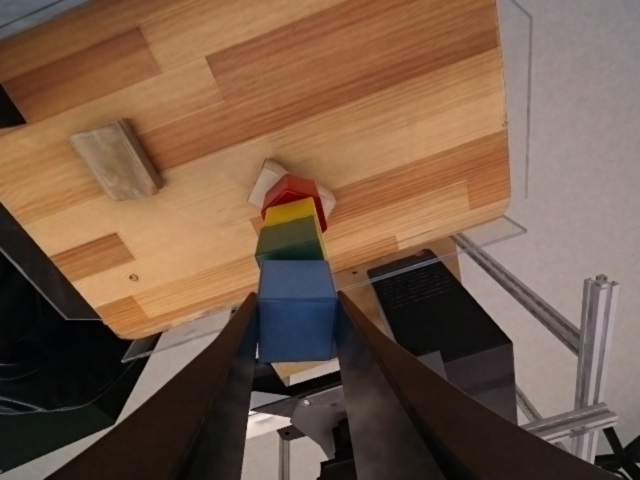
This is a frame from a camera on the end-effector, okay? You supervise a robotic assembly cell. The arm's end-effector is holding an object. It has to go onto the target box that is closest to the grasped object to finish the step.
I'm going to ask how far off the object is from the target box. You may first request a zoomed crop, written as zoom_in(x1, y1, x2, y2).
zoom_in(220, 200, 390, 370)
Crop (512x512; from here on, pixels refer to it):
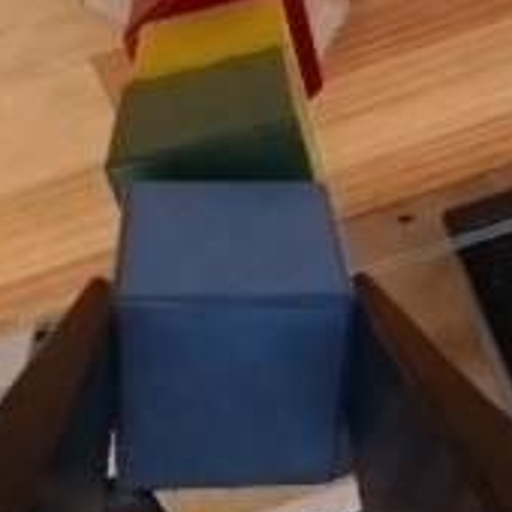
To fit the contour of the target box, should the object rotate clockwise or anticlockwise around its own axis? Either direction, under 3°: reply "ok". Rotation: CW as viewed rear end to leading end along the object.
Anticlockwise
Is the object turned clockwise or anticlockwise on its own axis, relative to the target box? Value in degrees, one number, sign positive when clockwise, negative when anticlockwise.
+16
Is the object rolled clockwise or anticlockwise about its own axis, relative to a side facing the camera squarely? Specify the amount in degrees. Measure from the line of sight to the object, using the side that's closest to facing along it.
Clockwise, 4°
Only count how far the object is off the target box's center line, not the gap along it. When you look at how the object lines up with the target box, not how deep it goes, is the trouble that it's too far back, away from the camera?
Yes
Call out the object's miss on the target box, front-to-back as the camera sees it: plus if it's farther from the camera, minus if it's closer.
+5 mm
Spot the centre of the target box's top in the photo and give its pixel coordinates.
(225, 224)
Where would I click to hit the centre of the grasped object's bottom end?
(224, 268)
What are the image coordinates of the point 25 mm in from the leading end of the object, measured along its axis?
(230, 387)
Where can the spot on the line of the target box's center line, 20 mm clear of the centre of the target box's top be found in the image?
(227, 307)
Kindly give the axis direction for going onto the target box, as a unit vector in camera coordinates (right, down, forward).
[-0.09, -0.44, 0.89]
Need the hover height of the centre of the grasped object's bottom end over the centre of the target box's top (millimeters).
4 mm
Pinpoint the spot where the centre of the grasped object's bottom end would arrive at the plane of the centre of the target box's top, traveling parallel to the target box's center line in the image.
(224, 253)
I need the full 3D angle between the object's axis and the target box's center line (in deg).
1°
